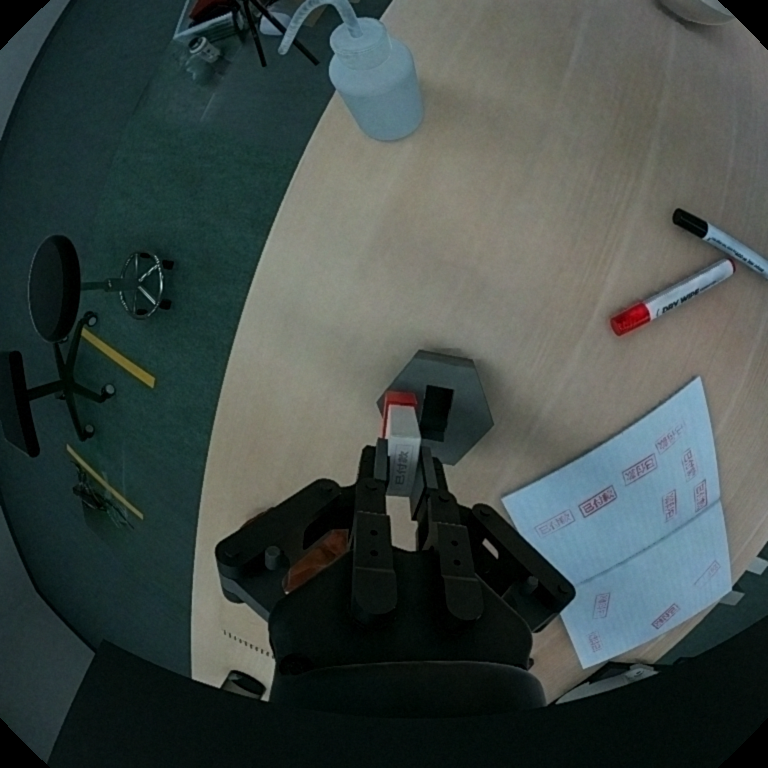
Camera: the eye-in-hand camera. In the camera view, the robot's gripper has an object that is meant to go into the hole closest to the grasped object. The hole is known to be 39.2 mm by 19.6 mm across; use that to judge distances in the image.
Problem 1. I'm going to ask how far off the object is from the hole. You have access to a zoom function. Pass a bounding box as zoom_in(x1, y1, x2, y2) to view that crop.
zoom_in(320, 360, 480, 520)
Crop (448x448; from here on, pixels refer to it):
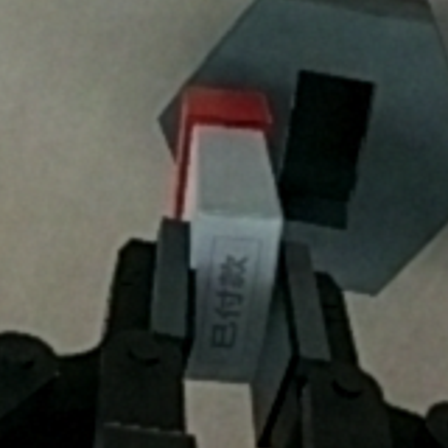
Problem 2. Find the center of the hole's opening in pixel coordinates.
(322, 151)
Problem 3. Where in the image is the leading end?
(215, 166)
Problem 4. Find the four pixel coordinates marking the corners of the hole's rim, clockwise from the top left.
(297, 68), (377, 83), (346, 231), (270, 216)
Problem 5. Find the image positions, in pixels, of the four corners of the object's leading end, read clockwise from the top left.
(185, 85), (264, 93), (243, 241), (168, 234)
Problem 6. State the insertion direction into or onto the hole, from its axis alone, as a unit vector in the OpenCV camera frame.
[0.19, -0.23, 0.95]
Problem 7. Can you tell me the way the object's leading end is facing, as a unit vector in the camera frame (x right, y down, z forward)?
[0.00, -0.27, 0.96]
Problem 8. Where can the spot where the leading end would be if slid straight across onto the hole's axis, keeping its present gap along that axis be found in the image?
(320, 169)
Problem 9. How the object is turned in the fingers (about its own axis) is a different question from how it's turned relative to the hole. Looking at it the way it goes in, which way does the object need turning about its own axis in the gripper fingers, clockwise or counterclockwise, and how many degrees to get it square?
6° clockwise
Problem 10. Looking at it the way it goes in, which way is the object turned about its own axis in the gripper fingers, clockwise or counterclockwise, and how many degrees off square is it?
6° counterclockwise
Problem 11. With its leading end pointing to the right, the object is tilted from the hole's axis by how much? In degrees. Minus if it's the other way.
-11
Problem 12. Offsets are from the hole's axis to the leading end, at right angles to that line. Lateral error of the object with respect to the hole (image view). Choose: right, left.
Left
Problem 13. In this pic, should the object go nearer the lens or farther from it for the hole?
Nearer
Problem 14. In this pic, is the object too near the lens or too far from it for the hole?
Too far
